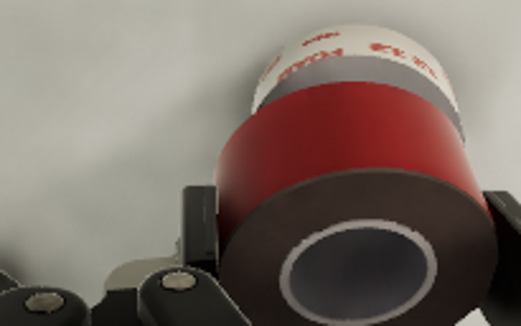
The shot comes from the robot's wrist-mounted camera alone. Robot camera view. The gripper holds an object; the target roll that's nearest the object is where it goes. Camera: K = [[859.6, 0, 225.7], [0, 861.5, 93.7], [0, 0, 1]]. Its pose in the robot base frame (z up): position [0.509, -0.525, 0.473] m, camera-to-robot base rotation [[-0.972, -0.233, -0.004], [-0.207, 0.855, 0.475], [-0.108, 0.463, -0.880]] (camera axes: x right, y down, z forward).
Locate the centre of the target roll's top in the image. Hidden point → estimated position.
(354, 152)

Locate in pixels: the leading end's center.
(340, 182)

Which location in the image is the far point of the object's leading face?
(340, 267)

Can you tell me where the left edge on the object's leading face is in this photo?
(213, 195)

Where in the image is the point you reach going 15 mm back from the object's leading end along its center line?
(350, 235)

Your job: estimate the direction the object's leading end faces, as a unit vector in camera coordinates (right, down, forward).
[-0.04, -0.60, 0.80]

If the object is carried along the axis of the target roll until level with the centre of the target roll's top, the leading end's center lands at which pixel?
(339, 166)

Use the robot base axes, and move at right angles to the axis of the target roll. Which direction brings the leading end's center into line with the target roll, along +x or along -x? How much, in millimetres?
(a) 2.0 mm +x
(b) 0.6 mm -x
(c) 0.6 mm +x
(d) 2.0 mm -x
d

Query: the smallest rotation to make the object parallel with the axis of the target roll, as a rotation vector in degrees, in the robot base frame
[8, 10, 0]

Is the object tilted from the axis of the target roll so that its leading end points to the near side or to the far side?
near side

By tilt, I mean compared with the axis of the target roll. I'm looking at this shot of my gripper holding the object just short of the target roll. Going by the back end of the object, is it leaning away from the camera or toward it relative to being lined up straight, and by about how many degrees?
Away from the camera, 10°

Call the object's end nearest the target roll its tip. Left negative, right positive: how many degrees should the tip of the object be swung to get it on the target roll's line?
7°

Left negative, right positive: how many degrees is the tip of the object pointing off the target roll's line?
-7°

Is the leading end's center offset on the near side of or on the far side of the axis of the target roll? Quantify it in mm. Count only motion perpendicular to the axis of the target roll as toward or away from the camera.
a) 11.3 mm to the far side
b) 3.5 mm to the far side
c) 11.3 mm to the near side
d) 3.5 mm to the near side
b

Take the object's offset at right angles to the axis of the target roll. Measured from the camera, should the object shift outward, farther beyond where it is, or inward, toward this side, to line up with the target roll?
Inward

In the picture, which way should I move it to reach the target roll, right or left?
right

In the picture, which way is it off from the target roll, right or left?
left

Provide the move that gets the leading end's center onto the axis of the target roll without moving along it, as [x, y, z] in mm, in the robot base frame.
[-2.0, -4.3, 0.0]

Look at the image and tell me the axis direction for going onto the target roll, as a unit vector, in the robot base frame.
[0.00, 0.00, -1.00]

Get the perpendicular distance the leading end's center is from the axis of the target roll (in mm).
4.7
